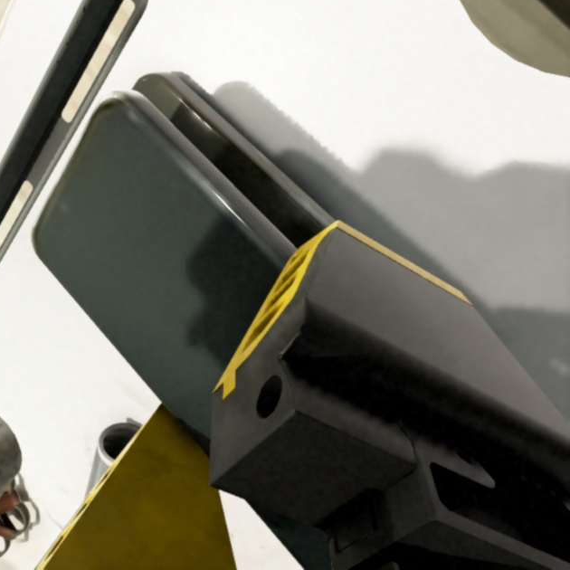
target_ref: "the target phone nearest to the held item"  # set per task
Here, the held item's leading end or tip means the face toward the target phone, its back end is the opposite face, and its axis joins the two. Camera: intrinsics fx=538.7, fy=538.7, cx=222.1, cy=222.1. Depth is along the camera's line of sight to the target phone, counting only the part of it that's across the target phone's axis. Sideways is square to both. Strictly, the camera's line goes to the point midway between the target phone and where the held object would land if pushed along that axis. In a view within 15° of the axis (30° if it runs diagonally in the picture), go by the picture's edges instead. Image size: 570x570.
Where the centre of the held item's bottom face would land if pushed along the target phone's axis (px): (271, 289)
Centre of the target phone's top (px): (248, 293)
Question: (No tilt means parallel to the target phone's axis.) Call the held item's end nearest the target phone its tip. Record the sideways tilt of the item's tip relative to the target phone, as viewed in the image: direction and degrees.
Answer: Right, 6°
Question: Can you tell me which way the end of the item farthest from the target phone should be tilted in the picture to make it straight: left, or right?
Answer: Right
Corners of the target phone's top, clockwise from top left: (145, 61), (512, 397), (342, 505), (52, 217)
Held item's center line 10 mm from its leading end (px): (219, 344)
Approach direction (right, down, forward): [0.41, -0.28, 0.87]
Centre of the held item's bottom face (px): (236, 330)
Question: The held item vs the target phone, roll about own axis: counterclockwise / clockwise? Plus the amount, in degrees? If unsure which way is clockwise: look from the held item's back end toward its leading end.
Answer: 0 degrees
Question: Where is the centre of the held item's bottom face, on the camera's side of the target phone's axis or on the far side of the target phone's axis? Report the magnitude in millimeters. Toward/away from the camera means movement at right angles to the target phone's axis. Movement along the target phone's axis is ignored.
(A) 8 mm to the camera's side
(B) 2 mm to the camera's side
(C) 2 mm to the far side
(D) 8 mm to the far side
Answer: A
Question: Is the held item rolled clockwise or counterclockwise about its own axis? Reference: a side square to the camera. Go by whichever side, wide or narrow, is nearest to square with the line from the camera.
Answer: Counterclockwise
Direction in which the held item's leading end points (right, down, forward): [0.49, -0.23, 0.84]
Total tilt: 6 degrees
